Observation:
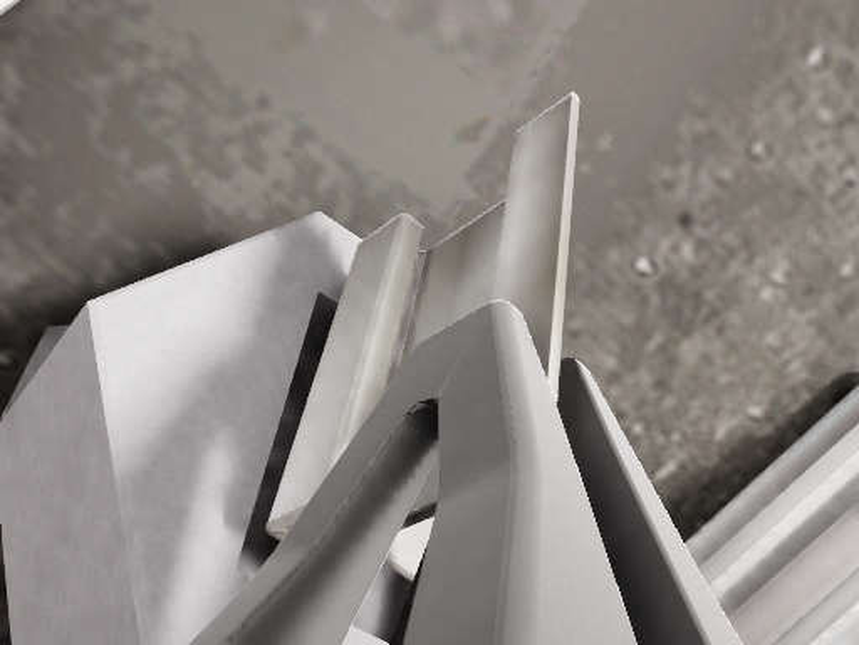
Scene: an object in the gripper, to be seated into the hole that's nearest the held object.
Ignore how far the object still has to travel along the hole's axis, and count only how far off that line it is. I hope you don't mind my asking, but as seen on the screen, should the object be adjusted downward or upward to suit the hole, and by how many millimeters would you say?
Downward, 2.3 mm
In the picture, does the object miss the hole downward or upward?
It misses upward in the picture.
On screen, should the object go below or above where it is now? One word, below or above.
below
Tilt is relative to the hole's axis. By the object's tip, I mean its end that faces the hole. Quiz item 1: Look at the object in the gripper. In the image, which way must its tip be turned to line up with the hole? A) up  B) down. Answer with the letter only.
B
